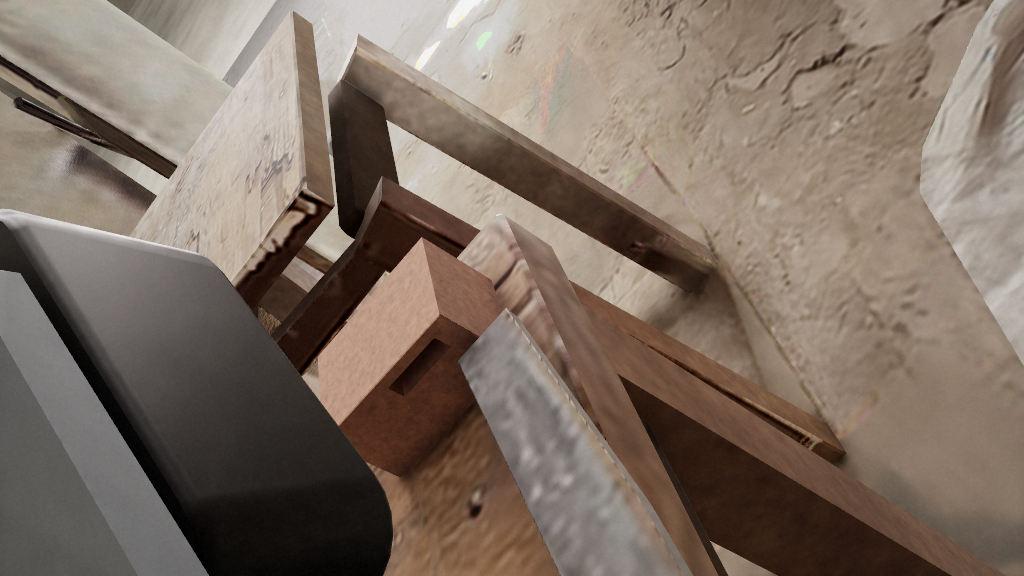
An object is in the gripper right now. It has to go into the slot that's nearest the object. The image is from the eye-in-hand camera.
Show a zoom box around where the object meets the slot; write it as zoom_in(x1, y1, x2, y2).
zoom_in(310, 200, 680, 570)
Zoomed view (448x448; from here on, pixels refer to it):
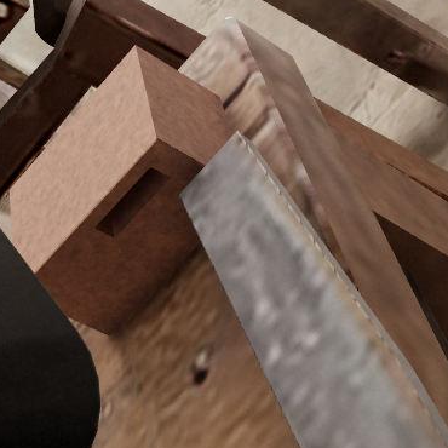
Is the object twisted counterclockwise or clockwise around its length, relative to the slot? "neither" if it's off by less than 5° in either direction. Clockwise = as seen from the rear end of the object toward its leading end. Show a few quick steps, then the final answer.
Across its leading end, its midline runs from (186, 195) to (244, 136)
Matched to the slot, that would run from (190, 197) to (240, 133)
So it's rolled about 8° clockwise
So: clockwise
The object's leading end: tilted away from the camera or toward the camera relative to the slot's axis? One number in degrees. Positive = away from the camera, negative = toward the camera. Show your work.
Leading end at (215, 165)
50 mm back along its center line: (285, 288)
If it were straight, that would be at (259, 319)
The difference has a component of 21.3 px toward the camera
At about 3.64 px/mm, that's 21.3 / 3.64 = 5.9 mm
Its rear end leans asin(5.9 / 50) = 7° that way, so its leading end points away from the camera
So: +7
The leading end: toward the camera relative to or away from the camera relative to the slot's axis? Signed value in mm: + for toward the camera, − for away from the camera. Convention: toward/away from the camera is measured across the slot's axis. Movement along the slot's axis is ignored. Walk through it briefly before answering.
Leading end at (215, 165), slot at (132, 203)
Gap along the axis ≈ 2.6 mm
Pushed straight in, it lands at (213, 158)
Its miss has a component of 24.0 px toward the camera
Scale that way ≈ 3.34 px/mm
Offset = 24.0 / 3.34 = 7.2 mm
So: +7.2
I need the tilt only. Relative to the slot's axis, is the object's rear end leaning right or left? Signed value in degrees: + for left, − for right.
-7
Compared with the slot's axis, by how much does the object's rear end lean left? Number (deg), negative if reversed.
-7
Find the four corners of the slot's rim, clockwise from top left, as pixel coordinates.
(150, 166), (170, 177), (114, 238), (94, 228)
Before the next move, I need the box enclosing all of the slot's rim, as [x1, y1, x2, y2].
[94, 166, 170, 238]
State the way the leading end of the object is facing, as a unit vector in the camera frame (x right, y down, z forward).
[-0.29, -0.43, 0.85]
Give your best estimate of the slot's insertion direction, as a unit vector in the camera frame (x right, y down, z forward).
[-0.19, -0.56, 0.81]
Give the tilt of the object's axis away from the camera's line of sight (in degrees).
33°
